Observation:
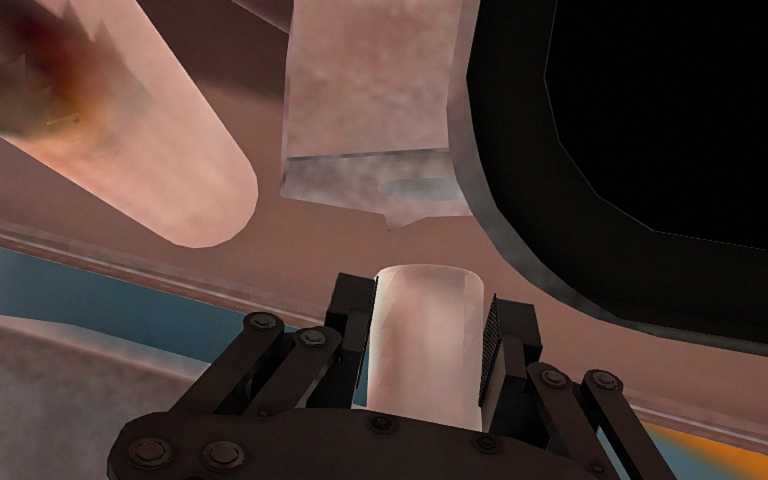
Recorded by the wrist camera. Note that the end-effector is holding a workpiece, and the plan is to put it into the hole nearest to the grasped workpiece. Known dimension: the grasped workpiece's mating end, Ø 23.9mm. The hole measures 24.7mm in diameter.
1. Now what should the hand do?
Swing the workpiece's tail end 7.1 degrees away from the camera, pivoting on its leading end. Move the workpiece 0.7 mm right. Then push it straight in.
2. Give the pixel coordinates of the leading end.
x=428, y=276
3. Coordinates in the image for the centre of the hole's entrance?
x=433, y=190
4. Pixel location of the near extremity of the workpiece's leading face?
x=428, y=262
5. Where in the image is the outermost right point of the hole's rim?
x=490, y=191
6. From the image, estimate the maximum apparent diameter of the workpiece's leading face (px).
111 px
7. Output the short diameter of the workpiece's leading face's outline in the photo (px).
25 px
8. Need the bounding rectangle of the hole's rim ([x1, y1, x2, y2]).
[377, 178, 490, 200]
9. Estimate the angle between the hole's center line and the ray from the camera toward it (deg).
78.4 degrees
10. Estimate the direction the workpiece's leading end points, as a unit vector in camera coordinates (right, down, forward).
[0.05, -0.96, 0.26]
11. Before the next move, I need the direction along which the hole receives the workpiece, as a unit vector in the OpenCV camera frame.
[0.03, -0.99, 0.14]
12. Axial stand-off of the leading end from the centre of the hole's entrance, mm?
19.1 mm
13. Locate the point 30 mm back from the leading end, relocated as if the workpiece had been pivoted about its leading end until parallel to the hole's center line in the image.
x=424, y=416
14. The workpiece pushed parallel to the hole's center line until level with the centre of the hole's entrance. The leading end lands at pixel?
x=430, y=190
